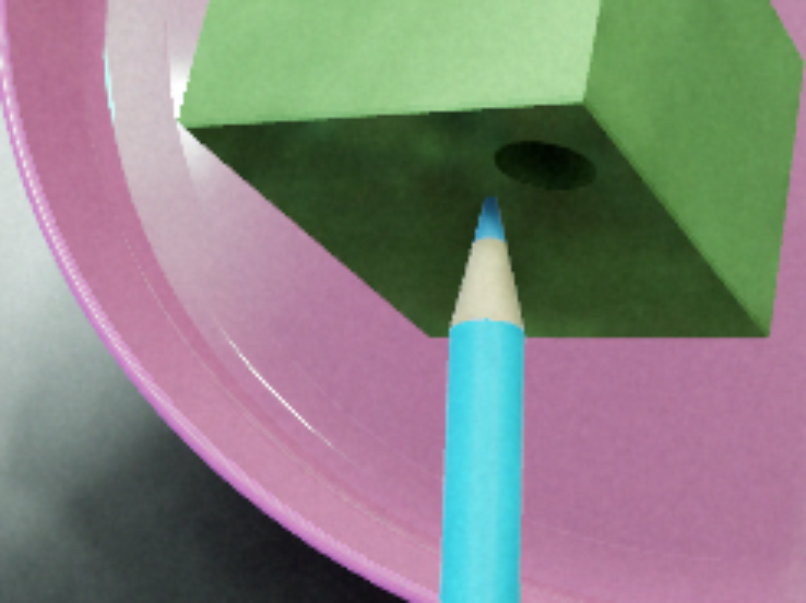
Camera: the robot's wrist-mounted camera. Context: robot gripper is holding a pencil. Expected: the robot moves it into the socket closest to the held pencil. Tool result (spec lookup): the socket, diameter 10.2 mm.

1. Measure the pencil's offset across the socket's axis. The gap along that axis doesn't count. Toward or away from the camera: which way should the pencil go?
Toward the camera
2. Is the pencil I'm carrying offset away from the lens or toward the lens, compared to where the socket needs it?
It's offset away from the lens.
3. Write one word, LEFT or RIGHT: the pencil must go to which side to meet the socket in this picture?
RIGHT
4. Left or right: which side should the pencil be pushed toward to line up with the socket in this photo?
right
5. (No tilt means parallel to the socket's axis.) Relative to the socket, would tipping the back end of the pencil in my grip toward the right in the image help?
No
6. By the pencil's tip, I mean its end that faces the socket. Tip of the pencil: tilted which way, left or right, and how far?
9° to the left
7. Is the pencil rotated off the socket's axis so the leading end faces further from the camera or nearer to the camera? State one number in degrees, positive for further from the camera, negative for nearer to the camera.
1
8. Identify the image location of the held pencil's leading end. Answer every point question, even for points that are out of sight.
(490, 196)
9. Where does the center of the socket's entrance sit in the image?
(545, 166)
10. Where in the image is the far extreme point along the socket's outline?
(540, 187)
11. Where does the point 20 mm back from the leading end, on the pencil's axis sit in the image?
(485, 387)
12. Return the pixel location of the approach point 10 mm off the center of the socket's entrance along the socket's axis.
(527, 260)
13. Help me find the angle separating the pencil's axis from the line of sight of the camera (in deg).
65
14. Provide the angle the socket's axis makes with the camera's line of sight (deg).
65
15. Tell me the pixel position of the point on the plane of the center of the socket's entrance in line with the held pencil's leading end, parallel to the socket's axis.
(494, 177)
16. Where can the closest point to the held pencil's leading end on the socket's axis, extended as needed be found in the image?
(541, 186)
